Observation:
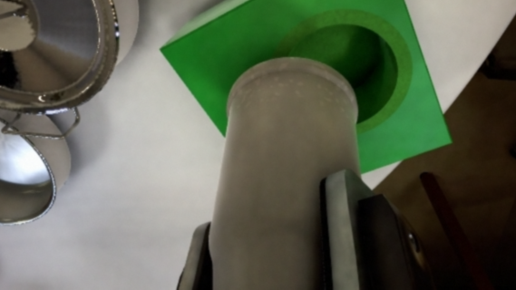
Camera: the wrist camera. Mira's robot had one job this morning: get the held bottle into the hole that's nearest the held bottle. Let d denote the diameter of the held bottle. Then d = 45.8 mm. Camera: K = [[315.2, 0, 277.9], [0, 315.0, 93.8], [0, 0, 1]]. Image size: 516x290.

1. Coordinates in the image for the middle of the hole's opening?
[339, 80]

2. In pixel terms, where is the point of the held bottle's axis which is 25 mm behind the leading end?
[290, 165]

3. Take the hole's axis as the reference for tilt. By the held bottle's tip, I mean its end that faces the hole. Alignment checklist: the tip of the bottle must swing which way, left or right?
left

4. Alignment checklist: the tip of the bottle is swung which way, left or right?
right

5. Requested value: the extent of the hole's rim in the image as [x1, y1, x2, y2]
[282, 24, 397, 127]

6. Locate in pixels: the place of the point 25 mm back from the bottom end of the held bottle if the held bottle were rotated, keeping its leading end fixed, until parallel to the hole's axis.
[291, 152]

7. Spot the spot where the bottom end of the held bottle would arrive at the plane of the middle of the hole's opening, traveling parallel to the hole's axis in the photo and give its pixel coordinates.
[291, 84]

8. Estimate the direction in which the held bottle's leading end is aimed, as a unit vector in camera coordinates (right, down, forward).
[0.05, -0.66, 0.75]

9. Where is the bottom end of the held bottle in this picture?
[291, 108]

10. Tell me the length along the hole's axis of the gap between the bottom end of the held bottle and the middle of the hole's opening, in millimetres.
19.0

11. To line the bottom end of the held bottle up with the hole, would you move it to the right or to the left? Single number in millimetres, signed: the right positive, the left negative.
19.3

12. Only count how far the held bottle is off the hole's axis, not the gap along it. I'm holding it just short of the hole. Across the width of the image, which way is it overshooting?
To the left.

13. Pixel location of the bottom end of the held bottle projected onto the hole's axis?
[345, 103]

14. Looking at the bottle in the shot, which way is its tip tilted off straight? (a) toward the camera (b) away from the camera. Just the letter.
a

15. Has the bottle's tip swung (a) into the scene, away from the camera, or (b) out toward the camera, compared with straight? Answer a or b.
b

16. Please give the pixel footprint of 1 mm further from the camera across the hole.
2.2
